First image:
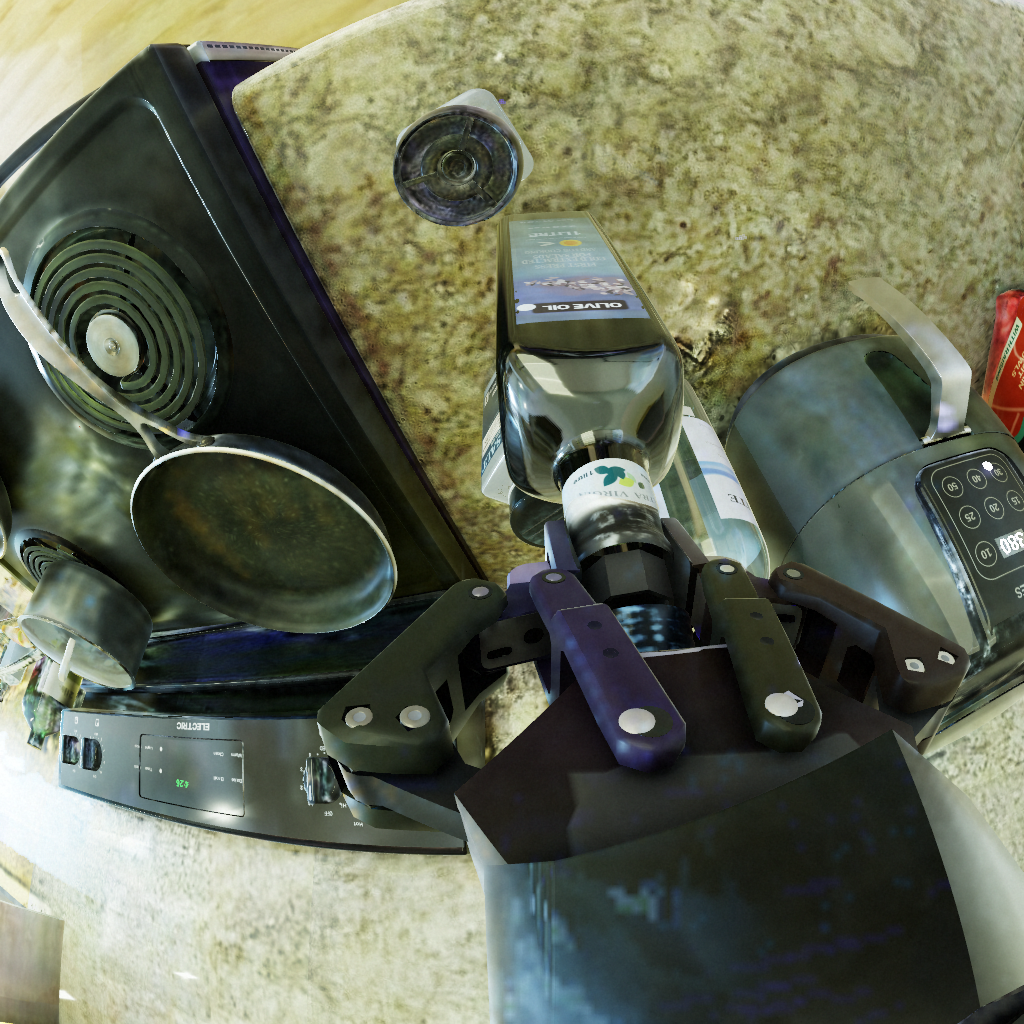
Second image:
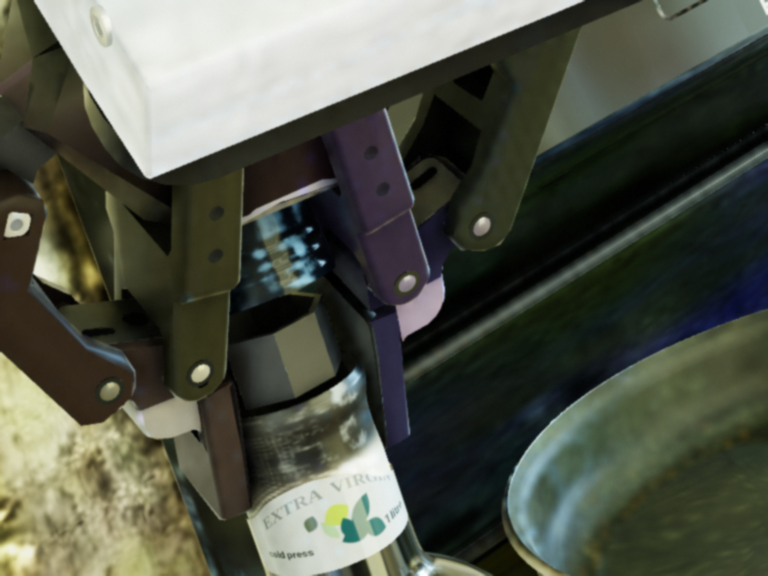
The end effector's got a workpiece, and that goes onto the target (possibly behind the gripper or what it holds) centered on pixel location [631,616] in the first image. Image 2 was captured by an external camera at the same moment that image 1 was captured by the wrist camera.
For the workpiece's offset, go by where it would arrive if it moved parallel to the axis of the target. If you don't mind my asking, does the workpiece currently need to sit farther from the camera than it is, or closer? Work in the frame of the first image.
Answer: farther
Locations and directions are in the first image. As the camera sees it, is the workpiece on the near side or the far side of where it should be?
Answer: the near side
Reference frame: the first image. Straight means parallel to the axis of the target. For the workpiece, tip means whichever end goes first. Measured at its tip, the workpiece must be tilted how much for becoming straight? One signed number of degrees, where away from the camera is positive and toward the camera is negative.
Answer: +10°
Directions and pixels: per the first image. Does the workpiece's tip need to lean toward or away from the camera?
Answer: It needs to lean away from the camera.
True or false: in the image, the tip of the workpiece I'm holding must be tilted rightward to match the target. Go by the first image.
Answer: False
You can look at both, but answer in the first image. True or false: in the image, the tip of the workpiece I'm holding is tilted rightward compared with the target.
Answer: True
